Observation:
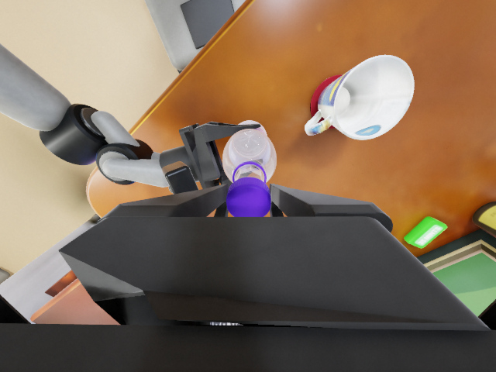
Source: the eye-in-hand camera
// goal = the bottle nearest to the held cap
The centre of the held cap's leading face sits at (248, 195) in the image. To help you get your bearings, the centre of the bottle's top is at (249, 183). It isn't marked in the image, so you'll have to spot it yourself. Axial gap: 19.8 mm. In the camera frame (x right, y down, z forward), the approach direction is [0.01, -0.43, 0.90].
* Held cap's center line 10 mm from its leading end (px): (248, 204)
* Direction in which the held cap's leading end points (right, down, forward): [0.01, -0.55, 0.83]
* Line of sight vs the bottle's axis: 25 deg
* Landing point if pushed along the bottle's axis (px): (249, 183)
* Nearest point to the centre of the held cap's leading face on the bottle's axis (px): (249, 195)
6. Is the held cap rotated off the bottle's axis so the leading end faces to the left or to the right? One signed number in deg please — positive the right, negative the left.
0
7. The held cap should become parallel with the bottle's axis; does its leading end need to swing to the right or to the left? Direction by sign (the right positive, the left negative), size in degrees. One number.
0
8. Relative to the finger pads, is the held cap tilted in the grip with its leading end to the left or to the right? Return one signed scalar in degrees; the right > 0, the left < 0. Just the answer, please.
0
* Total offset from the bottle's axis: 1 mm
